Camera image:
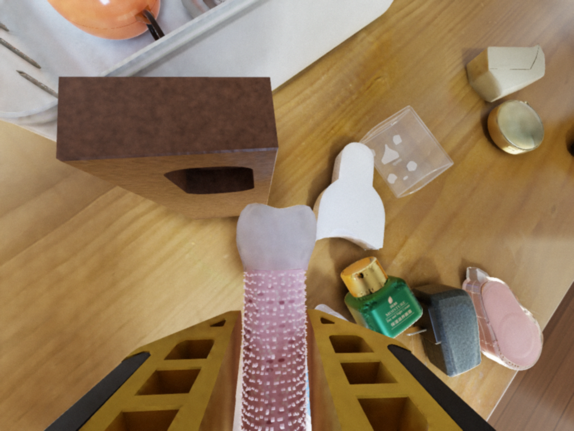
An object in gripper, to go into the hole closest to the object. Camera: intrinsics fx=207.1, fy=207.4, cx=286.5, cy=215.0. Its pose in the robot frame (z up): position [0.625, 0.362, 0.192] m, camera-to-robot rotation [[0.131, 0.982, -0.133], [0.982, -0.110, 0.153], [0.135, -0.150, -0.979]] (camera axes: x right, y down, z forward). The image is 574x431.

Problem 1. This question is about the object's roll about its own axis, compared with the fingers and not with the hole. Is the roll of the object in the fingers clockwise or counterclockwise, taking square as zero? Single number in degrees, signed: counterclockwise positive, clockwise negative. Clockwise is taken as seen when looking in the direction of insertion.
-8
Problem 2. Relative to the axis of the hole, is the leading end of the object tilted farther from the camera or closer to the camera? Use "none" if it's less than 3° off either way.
none
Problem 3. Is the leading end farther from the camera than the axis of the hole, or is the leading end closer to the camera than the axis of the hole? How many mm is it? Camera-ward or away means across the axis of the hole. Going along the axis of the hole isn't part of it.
farther, 1.0 mm
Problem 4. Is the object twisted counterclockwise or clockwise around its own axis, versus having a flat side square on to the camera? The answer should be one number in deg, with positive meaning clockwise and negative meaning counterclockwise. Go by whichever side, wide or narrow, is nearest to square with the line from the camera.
8
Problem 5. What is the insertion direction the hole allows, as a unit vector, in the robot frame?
[-1.00, 0.01, 0.00]
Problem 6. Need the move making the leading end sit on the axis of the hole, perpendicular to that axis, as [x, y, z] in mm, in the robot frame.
[-0.3, -21.7, 1.7]
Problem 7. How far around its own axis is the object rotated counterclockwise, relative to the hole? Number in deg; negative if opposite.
-3
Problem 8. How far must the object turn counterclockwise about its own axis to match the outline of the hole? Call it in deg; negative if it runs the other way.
3
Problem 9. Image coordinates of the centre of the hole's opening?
(216, 182)
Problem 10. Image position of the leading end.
(274, 209)
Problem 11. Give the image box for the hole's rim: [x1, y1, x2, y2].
[165, 166, 254, 194]
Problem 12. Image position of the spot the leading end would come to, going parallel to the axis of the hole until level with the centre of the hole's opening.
(270, 180)
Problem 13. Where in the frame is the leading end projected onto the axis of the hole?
(218, 214)
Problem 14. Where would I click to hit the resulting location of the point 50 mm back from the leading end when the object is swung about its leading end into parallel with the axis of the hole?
(288, 339)
